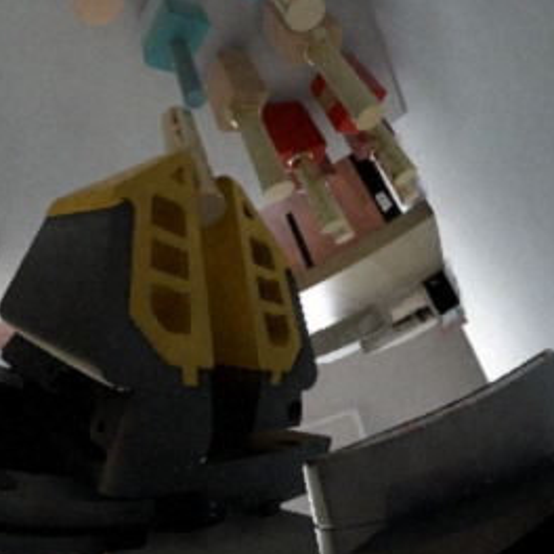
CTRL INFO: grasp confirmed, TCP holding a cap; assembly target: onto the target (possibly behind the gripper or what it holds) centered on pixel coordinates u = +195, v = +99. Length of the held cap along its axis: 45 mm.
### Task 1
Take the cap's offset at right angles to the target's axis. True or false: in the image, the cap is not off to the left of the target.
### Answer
False
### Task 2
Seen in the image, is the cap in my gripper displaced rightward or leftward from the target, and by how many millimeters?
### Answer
Leftward, 8.8 mm
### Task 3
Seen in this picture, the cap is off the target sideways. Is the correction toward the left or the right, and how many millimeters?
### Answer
Toward the right, 8.8 mm
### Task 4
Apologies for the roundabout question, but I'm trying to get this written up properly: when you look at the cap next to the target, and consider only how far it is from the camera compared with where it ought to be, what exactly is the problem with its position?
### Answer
It's too far from the camera
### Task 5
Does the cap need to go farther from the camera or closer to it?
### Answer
Closer to the camera, by 2.0 mm.
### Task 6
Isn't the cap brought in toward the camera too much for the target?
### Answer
No
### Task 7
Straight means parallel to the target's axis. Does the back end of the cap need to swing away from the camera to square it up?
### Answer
Yes
